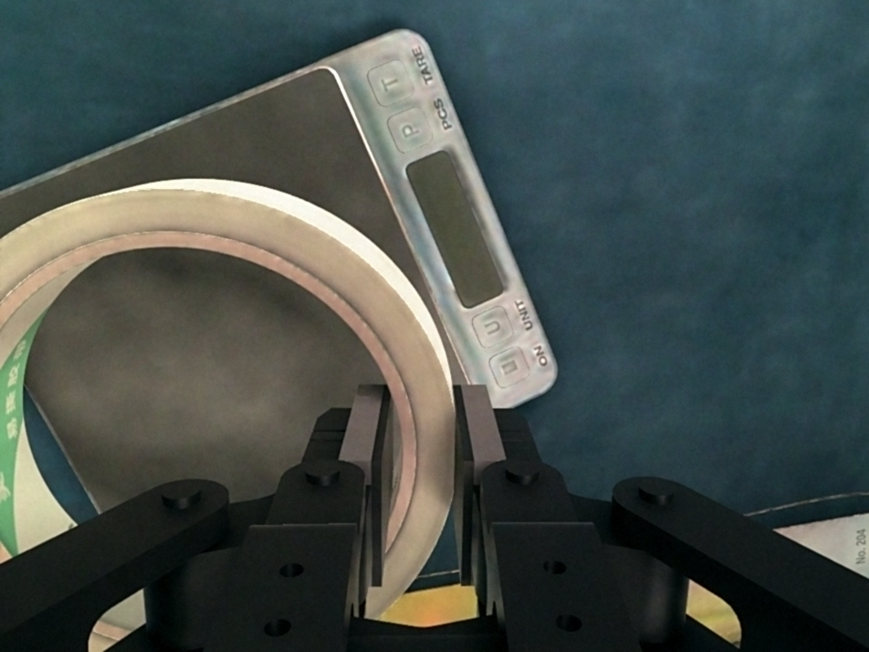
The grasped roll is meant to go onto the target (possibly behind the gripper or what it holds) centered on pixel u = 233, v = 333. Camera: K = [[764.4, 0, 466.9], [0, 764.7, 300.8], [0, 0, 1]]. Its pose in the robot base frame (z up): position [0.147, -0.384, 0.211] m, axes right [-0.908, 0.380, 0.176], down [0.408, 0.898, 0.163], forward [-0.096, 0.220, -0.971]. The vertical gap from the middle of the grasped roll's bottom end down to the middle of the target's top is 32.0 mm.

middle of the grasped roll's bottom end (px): (215, 414)
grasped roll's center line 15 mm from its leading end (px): (195, 444)
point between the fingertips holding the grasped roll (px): (422, 444)
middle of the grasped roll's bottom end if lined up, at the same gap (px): (214, 364)
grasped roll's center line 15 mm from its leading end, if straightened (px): (204, 439)
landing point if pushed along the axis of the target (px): (234, 375)
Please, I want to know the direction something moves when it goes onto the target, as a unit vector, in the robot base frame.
[0.00, 0.00, -1.00]
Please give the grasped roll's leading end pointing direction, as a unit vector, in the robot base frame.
[-0.13, -0.02, -0.99]
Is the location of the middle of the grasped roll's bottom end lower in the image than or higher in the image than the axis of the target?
lower
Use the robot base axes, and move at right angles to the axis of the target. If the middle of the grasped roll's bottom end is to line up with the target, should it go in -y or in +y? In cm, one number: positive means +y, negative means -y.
-1.0
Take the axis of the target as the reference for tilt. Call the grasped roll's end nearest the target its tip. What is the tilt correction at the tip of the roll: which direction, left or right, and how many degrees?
Left, 7°
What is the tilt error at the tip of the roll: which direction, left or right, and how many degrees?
Right, 7°
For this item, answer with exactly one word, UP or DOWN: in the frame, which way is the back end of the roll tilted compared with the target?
DOWN
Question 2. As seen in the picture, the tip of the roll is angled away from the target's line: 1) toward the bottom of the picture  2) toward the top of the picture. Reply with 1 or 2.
2
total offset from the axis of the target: 1.1 cm
